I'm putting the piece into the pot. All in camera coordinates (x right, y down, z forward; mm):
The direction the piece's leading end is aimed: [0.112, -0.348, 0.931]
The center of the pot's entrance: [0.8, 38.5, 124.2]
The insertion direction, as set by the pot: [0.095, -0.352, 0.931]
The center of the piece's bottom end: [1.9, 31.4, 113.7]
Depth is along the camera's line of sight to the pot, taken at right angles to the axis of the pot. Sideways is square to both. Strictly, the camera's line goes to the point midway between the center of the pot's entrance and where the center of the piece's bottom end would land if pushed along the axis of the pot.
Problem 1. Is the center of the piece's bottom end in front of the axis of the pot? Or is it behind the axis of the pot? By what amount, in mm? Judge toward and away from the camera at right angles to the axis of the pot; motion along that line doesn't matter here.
10.5 mm in front

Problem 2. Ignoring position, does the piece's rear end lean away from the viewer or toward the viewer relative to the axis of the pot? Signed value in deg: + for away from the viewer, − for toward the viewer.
0

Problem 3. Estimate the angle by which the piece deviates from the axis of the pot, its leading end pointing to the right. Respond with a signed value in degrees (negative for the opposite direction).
1
